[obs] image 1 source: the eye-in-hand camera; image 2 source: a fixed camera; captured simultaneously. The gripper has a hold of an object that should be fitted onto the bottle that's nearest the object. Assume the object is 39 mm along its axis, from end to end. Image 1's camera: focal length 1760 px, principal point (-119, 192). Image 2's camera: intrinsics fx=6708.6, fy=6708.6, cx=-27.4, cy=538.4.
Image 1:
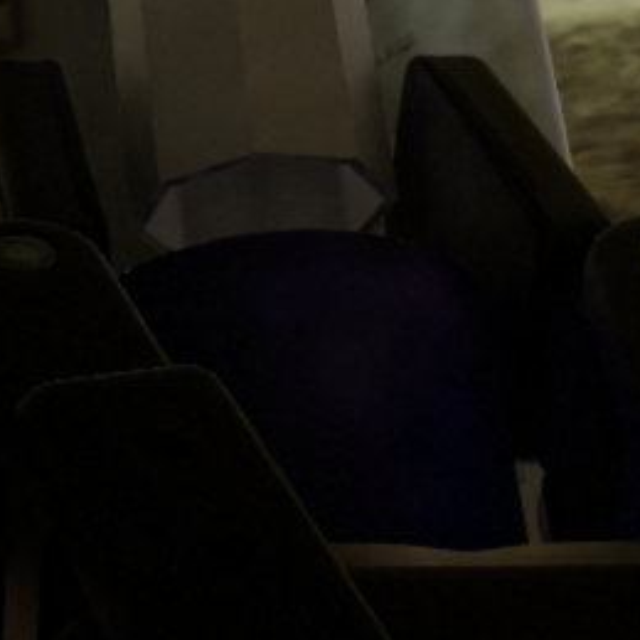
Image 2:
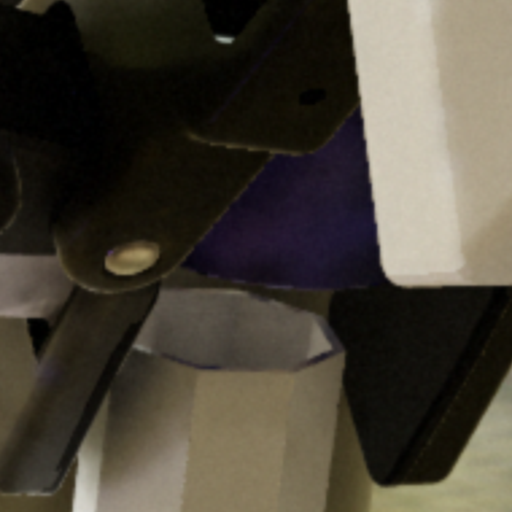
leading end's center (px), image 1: (271, 331)
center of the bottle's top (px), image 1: (262, 214)
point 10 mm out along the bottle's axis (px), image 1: (275, 316)
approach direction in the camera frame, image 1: [-0.02, -0.88, 0.47]
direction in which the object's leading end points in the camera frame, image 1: [0.00, -0.84, 0.54]
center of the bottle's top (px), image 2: (221, 329)
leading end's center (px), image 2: (253, 213)
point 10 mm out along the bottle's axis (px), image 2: (233, 229)
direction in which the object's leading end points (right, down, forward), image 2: [-0.15, 0.89, 0.43]
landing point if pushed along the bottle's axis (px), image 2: (238, 335)
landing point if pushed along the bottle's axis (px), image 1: (254, 205)
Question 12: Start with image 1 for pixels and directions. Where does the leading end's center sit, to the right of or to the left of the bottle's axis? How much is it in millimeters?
left, 1 mm
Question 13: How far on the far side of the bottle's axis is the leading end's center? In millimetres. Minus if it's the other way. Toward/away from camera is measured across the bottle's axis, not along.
-2
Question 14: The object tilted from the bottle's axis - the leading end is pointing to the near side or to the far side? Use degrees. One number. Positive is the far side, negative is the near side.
5
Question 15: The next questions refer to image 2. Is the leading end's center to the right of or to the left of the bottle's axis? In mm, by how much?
right, 2 mm
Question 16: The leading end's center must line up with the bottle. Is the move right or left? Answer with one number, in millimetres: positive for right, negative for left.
-2
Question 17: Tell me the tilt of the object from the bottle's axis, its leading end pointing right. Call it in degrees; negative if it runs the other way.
-3
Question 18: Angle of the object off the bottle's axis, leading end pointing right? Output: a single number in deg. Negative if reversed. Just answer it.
-3
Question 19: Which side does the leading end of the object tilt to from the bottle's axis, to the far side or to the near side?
far side
